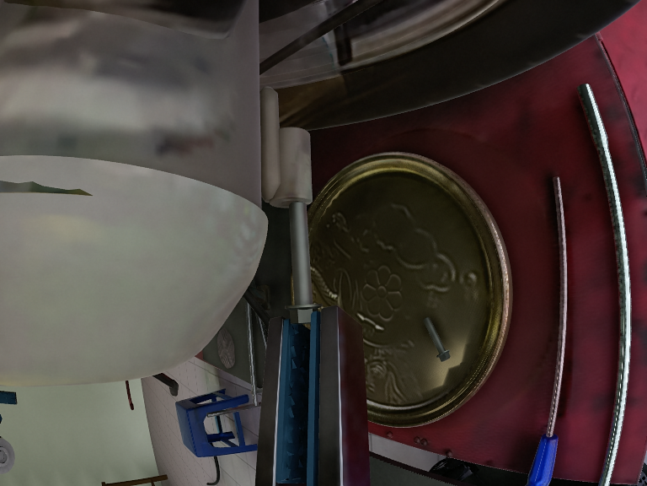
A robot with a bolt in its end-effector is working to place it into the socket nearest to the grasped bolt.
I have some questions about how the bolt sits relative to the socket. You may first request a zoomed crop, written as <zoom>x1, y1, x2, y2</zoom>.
<zoom>230, 180, 360, 310</zoom>
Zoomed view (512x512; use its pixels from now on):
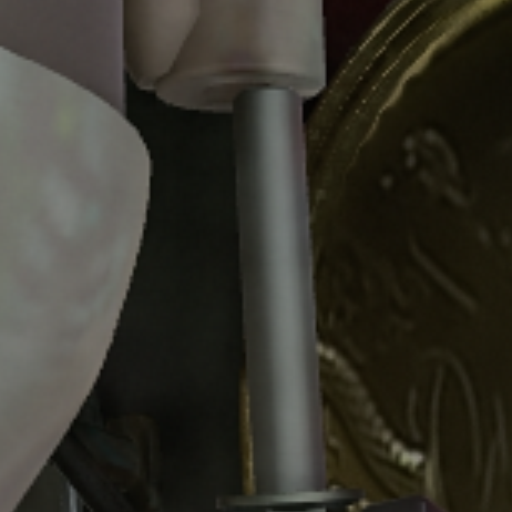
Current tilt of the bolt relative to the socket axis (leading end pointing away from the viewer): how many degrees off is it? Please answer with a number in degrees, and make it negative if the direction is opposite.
5
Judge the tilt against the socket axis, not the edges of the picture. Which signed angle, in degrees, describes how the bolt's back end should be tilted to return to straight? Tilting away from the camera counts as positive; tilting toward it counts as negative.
+5°
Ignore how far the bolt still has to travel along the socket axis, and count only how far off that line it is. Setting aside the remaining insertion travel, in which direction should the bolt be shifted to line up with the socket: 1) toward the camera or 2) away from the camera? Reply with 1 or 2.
2
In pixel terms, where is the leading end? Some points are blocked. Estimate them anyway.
(266, 93)
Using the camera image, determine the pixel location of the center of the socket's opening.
(240, 93)
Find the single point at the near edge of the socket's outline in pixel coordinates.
(239, 83)
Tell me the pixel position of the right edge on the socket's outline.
(277, 91)
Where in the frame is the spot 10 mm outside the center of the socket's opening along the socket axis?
(244, 204)
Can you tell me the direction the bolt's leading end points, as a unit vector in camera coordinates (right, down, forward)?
[-0.07, -0.98, 0.21]
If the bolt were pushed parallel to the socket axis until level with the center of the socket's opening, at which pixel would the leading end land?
(266, 83)
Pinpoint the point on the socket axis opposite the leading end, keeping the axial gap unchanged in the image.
(240, 103)
